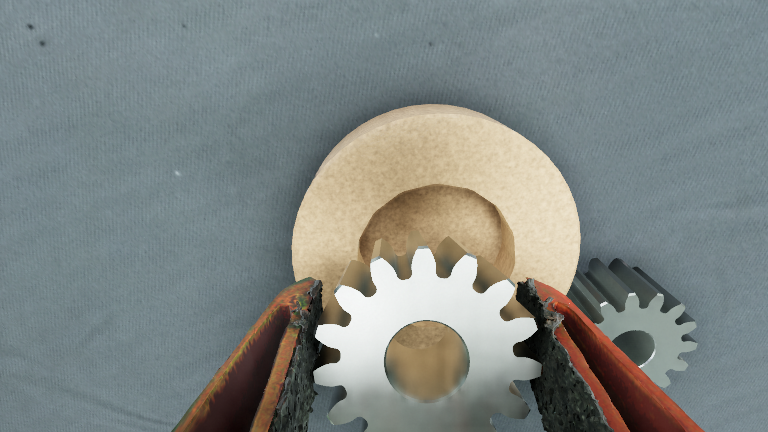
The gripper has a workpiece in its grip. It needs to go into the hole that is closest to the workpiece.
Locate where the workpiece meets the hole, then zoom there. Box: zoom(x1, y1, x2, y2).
zoom(200, 2, 630, 432)
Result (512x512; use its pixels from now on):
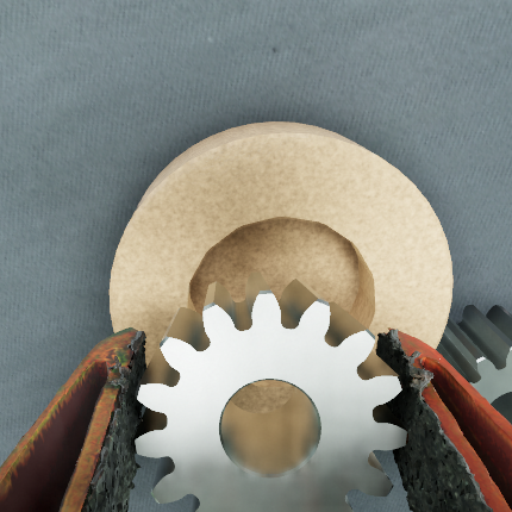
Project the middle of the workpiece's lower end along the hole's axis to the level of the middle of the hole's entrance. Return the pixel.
(250, 313)
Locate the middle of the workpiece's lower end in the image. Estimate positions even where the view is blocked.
(259, 376)
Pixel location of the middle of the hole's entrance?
(281, 307)
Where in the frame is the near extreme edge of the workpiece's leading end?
(236, 274)
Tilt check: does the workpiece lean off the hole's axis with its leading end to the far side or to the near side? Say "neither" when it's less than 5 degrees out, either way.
Far side
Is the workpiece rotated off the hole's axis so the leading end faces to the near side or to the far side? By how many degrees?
Far side, 16 degrees
